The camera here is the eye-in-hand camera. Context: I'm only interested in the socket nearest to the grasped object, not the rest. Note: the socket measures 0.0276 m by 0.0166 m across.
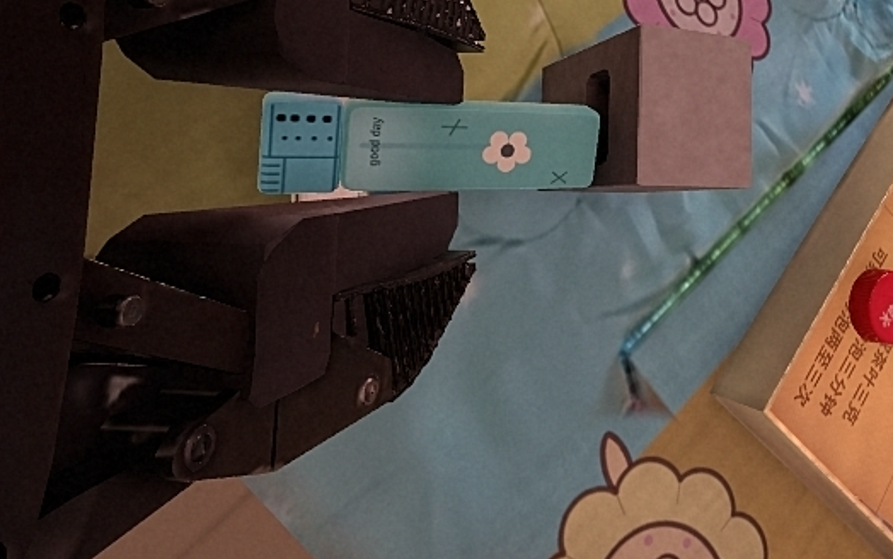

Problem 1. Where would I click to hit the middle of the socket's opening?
(596, 118)

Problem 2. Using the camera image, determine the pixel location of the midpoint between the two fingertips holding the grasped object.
(445, 148)

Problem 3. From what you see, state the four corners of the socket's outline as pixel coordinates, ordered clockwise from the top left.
(586, 75), (610, 67), (607, 164), (583, 166)

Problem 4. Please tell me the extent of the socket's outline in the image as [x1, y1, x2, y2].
[583, 67, 610, 166]

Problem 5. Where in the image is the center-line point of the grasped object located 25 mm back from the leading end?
(505, 145)

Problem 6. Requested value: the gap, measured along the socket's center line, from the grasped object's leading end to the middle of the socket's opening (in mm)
2 mm

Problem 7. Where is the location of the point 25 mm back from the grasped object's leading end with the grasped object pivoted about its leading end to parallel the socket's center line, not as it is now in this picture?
(506, 141)

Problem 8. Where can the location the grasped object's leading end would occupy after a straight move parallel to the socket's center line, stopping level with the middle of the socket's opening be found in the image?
(597, 146)

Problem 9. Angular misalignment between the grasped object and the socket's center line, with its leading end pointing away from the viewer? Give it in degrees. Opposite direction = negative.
-2

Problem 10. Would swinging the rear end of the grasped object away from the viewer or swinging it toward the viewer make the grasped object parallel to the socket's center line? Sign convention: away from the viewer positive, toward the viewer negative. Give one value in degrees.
-2

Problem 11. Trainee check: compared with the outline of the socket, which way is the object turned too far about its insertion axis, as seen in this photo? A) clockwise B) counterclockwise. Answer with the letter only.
A

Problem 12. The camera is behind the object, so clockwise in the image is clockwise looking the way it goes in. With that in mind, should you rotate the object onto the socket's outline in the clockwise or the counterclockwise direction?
Rotate it in the counterclockwise direction.

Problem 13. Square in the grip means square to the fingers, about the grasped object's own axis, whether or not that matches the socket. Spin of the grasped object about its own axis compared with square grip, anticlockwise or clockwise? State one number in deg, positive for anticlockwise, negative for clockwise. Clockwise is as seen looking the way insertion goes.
-15

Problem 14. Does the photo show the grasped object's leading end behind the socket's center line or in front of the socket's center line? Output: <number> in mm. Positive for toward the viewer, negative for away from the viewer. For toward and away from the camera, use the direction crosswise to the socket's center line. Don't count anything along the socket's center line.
2
